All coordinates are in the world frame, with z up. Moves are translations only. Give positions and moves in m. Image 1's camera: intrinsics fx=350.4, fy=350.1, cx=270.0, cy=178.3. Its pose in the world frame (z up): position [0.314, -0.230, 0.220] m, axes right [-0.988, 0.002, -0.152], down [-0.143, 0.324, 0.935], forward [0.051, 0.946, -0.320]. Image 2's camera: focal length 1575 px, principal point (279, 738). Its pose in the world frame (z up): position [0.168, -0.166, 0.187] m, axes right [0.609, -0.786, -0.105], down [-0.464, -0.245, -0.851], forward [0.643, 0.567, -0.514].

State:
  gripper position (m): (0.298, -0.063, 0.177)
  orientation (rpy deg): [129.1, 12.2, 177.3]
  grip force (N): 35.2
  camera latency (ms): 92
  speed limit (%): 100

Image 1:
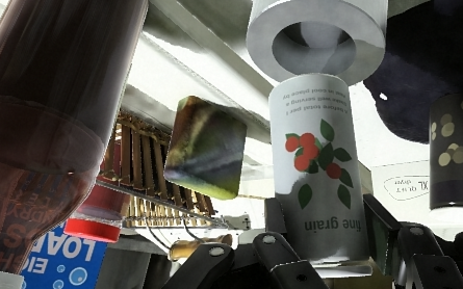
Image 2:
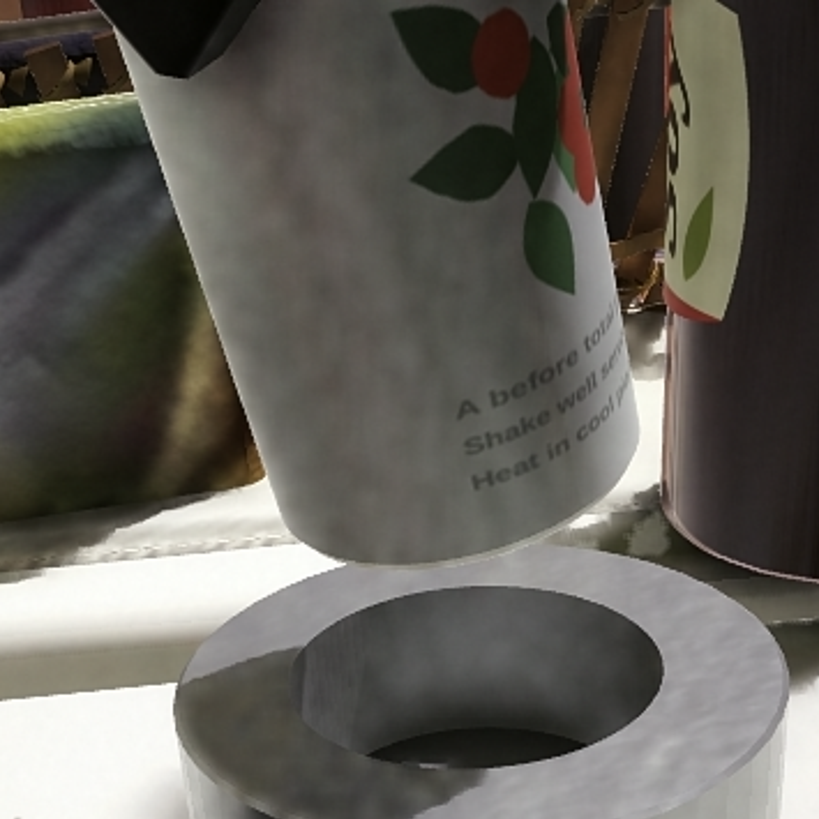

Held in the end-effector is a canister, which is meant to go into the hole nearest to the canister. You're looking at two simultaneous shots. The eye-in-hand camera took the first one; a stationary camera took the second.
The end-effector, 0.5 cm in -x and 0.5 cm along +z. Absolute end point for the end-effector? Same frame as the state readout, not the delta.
(0.293, -0.063, 0.182)
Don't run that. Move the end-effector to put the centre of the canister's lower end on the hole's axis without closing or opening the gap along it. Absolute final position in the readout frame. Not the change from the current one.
(0.298, -0.063, 0.177)
